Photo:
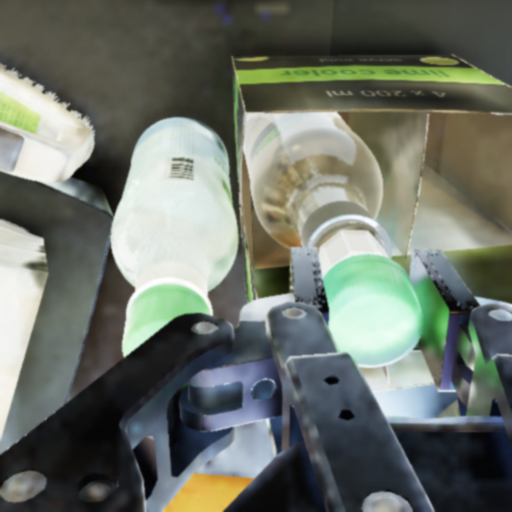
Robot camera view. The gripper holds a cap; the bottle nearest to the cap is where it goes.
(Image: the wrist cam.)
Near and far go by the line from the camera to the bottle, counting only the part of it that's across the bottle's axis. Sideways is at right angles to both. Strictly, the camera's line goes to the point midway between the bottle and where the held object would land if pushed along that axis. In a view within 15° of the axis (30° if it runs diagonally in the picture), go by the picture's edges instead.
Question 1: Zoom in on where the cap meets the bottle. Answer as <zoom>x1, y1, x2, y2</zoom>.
<zoom>280, 240, 440, 400</zoom>
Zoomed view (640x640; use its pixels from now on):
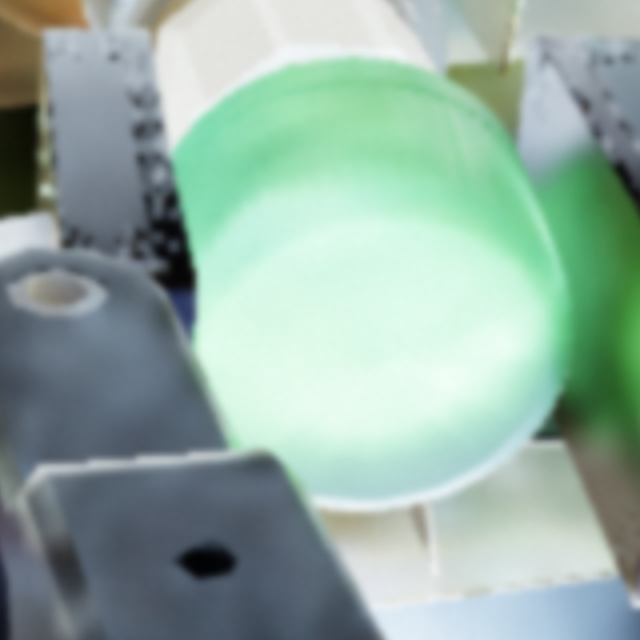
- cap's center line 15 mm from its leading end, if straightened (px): (395, 340)
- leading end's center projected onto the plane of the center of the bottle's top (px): (329, 198)
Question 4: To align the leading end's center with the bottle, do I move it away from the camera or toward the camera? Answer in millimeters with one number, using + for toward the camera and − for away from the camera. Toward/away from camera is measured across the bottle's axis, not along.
2.4
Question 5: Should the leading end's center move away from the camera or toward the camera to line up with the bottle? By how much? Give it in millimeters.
toward, 2.4 mm
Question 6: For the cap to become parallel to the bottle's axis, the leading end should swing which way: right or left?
left
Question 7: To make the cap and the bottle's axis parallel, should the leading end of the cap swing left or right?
left
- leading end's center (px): (338, 217)
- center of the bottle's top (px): (320, 170)
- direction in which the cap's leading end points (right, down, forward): [0.02, -0.49, 0.87]
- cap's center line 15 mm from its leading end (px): (370, 346)
